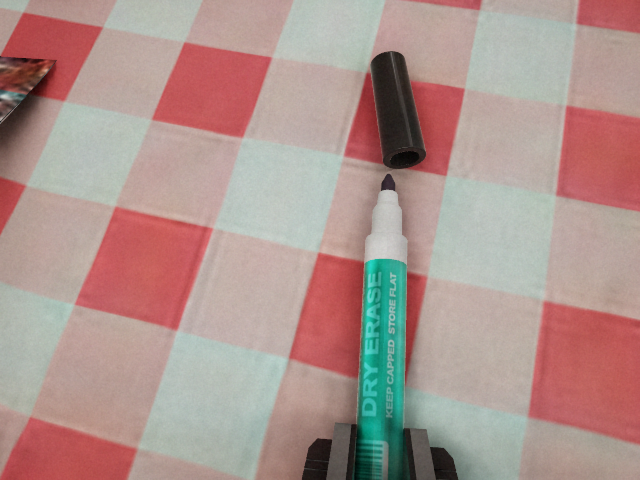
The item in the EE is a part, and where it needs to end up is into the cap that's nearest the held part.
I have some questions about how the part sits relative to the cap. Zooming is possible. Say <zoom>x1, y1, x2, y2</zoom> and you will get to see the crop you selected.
<zoom>320, 130, 440, 250</zoom>
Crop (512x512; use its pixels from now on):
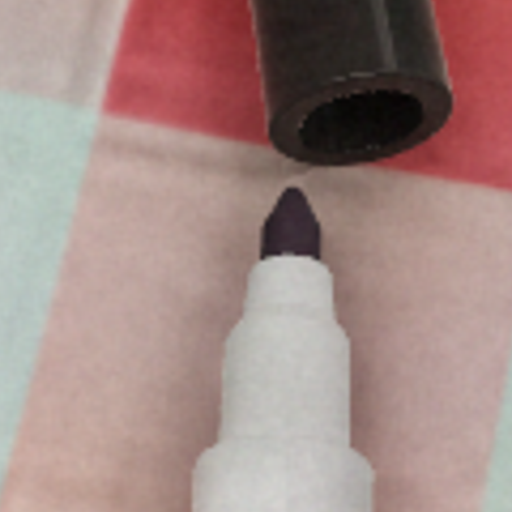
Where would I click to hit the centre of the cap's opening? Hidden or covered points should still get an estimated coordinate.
(361, 123)
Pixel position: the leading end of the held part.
(293, 188)
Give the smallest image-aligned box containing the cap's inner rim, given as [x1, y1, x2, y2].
[298, 91, 423, 153]
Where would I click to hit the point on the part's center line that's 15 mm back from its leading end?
(287, 344)
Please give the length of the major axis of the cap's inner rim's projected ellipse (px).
127
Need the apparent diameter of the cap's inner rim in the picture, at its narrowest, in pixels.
58
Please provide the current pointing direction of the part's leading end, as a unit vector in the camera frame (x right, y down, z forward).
[0.08, -0.92, 0.38]
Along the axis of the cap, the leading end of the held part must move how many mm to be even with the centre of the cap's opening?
5 mm
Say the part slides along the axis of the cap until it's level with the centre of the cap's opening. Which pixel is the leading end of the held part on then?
(284, 134)
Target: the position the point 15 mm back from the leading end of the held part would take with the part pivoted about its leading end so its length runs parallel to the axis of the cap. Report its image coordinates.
(318, 346)
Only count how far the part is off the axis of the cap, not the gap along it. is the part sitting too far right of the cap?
no
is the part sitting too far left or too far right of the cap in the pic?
too far left
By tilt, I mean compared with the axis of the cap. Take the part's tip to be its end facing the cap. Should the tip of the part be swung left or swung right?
It should be swung left.
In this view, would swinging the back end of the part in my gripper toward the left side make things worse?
Yes
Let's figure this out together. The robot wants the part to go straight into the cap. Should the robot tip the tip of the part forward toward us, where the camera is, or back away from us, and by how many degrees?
Forward toward us, 4 degrees.
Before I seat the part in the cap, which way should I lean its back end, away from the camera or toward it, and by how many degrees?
Away from the camera, by 4 degrees.
